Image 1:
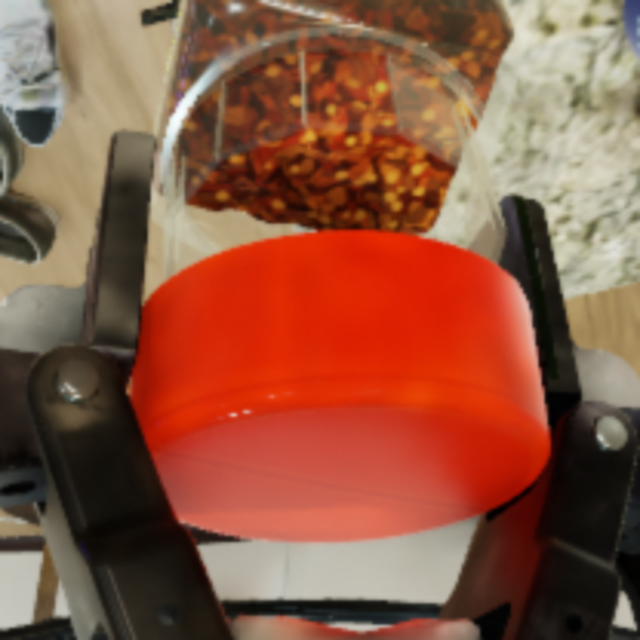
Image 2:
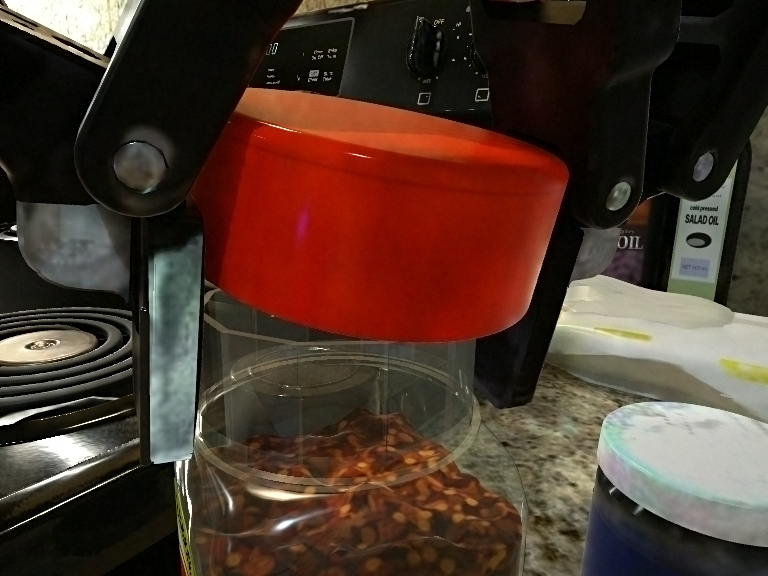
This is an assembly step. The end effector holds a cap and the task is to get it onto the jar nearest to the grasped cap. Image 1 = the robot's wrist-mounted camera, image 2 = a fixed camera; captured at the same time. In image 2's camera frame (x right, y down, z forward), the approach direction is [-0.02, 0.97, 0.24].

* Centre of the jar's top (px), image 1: (333, 260)
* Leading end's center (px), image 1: (332, 342)
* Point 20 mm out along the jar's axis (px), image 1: (338, 364)
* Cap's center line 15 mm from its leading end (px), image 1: (337, 438)
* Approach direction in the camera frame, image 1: [0.00, -0.54, 0.84]
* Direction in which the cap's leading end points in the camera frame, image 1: [-0.02, -0.72, 0.69]
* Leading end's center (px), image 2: (363, 257)
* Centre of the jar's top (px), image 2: (337, 299)
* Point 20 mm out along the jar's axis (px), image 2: (337, 188)
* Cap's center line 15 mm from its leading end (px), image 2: (380, 169)
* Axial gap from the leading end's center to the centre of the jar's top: 9.0 mm
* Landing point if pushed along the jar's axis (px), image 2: (363, 308)
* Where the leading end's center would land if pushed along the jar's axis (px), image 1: (330, 298)
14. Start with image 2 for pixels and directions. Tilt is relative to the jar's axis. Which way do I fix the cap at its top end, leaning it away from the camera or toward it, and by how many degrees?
Away from the camera, 10°
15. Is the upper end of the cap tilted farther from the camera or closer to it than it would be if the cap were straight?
closer
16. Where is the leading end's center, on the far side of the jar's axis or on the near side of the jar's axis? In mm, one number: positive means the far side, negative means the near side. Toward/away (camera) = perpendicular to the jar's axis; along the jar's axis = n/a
-6.2
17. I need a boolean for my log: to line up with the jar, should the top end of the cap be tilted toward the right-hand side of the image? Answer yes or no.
no
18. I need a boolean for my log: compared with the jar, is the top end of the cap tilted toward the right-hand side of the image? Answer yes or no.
yes
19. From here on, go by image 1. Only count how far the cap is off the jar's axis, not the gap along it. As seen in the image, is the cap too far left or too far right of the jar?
Too far left
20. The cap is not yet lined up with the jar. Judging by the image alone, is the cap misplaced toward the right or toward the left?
Toward the left
